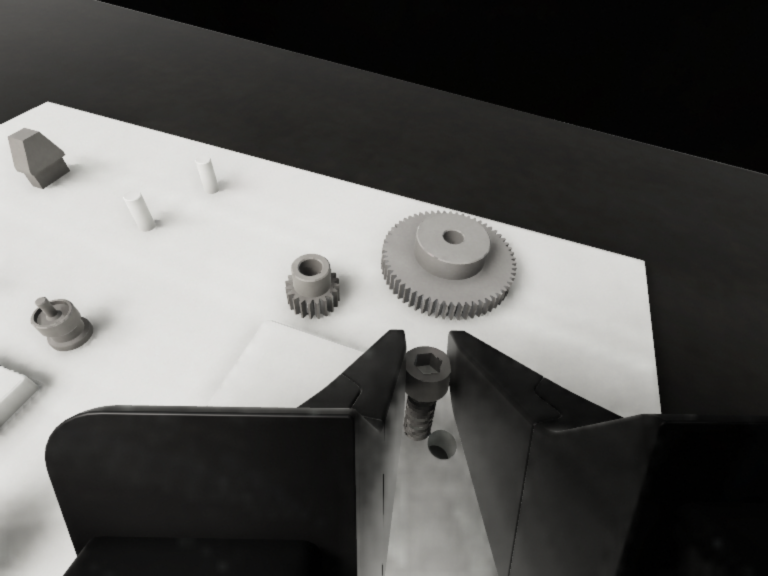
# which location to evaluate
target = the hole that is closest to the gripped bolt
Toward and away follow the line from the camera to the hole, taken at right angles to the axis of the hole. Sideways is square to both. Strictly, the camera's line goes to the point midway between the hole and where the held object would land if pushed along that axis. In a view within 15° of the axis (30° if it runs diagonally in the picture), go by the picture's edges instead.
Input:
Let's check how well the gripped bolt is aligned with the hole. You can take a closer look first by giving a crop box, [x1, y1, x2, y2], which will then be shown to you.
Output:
[340, 330, 500, 490]
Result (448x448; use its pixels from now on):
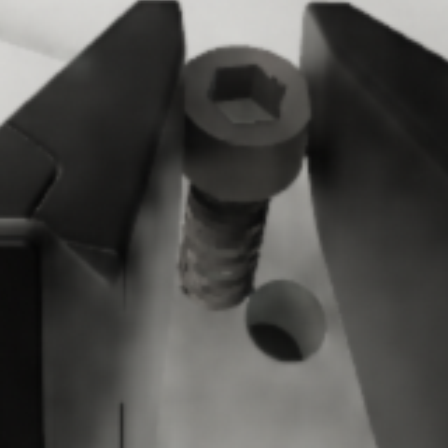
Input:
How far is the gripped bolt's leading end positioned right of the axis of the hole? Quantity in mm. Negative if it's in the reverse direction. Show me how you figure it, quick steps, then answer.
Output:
Bottom at (215, 276), hole at (286, 319)
Gap along the axis ≈ 9.4 mm
Pushed straight in, it lands at (204, 308)
Its miss has a component of 80.2 px left
Scale that way ≈ 9.16 px/mm
Offset = 80.2 / 9.16 = 8.8 mm
=> -8.8
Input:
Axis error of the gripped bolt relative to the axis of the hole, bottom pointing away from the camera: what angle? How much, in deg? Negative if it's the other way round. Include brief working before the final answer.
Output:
Bottom at (215, 276)
20 mm back along its center line: (236, 151)
If it were straight, that would be at (242, 193)
The difference has a component of 37.7 px away from the camera
At about 9.52 px/mm, that's 37.7 / 9.52 = 4.0 mm
Its tail end leans asin(4.0 / 20) = 12° that way, so its bottom points towards the camera
=> -12
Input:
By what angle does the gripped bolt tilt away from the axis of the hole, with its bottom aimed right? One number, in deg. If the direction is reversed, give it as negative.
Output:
6
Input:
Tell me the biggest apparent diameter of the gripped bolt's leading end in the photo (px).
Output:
79 px
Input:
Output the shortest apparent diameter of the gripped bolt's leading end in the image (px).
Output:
66 px
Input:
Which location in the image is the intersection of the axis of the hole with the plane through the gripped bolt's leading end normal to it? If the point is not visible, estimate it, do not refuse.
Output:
(301, 287)
